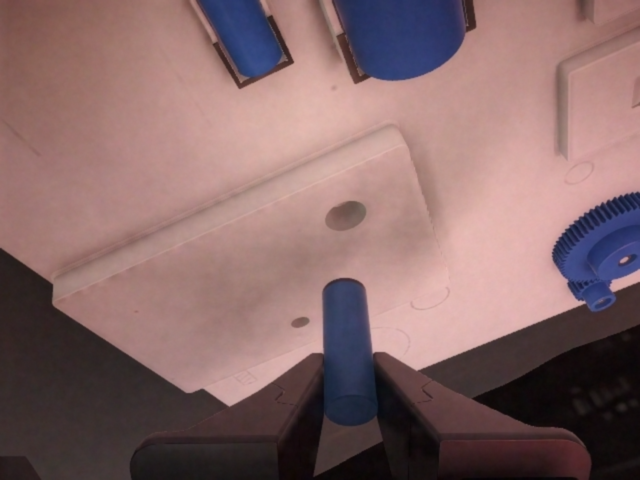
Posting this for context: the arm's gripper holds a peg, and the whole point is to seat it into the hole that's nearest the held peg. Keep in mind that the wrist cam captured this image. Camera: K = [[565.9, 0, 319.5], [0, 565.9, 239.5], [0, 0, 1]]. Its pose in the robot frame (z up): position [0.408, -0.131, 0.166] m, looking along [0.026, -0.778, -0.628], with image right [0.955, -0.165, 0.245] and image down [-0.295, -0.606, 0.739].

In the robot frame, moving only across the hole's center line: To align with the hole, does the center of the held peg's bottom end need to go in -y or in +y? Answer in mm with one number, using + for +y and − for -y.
+1.6
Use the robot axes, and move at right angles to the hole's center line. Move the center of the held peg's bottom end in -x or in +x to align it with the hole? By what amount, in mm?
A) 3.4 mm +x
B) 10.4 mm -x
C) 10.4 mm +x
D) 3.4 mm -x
C
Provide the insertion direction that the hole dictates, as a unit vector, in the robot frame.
[0.00, 0.00, -1.00]
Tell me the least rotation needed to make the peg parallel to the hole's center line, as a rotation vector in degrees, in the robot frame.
[12, 11, 0]
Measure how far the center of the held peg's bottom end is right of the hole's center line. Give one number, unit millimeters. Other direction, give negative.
-10.5
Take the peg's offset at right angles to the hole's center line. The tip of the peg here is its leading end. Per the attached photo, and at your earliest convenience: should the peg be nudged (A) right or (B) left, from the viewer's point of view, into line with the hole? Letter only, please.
A
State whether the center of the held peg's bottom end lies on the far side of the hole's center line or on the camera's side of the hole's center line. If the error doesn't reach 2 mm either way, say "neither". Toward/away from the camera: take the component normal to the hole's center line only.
neither
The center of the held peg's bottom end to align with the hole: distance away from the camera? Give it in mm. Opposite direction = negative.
-0.7
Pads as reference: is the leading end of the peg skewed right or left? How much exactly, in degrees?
left, 1.2 deg
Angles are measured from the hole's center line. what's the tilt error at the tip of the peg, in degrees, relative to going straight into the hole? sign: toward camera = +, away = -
-12.9°
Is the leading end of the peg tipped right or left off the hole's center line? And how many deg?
right, 10.3 deg
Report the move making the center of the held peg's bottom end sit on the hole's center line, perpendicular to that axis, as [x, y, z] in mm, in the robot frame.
[10.4, 1.6, 0.0]
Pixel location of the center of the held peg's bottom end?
(344, 292)
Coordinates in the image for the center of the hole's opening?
(346, 216)
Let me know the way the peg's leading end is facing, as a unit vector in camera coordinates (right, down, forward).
[-0.01, -0.64, 0.77]
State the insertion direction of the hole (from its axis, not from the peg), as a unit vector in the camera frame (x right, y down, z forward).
[-0.25, -0.74, 0.63]
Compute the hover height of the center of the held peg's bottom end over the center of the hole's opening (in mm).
33.0 mm
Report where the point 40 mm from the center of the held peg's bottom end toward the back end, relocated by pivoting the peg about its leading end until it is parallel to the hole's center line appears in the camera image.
(378, 393)
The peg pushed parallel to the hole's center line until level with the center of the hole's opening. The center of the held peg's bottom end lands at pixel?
(321, 226)
